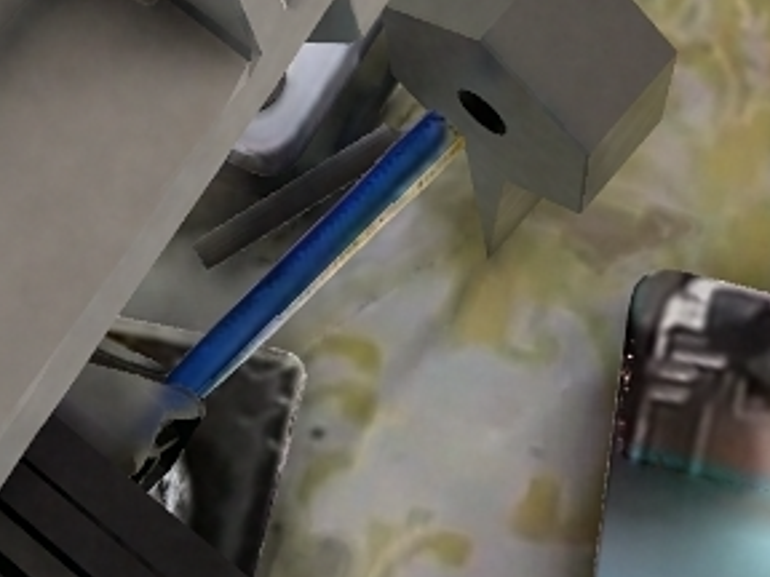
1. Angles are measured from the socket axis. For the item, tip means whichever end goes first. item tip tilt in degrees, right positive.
3

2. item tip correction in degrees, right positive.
-3

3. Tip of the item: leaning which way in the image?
Right

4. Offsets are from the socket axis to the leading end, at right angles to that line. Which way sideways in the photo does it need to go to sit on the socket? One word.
right

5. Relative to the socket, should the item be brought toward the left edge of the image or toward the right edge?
It should be brought toward the right edge.

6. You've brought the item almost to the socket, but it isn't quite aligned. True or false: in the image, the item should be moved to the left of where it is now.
False

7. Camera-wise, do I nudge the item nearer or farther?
nearer

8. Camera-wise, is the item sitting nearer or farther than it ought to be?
farther

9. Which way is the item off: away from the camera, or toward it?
away
